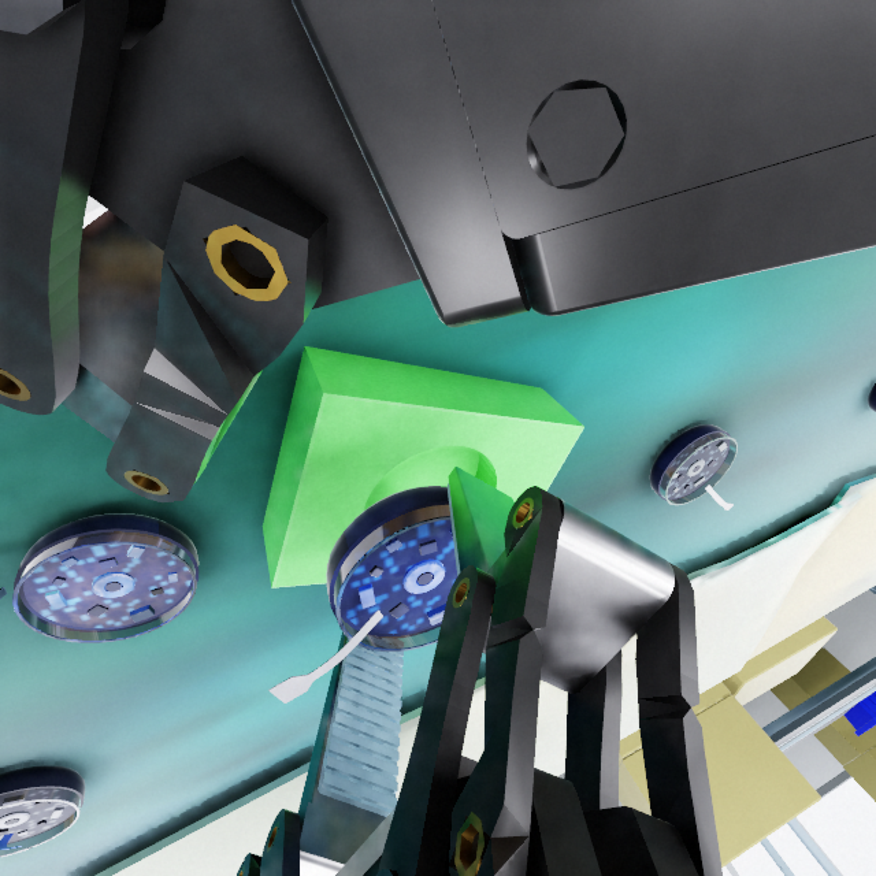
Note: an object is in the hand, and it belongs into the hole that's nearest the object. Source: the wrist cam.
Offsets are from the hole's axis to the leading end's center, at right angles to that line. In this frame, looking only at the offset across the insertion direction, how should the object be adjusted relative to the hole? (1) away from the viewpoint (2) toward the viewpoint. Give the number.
1
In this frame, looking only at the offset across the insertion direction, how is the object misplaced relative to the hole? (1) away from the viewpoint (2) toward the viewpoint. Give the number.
2
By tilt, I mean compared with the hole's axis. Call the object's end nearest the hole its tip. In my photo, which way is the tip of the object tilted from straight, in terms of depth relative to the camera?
Away from the camera
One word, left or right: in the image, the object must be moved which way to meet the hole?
right
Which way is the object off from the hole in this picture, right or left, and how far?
Left, 16.2 mm
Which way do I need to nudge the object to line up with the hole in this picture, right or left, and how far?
Right, 16.2 mm
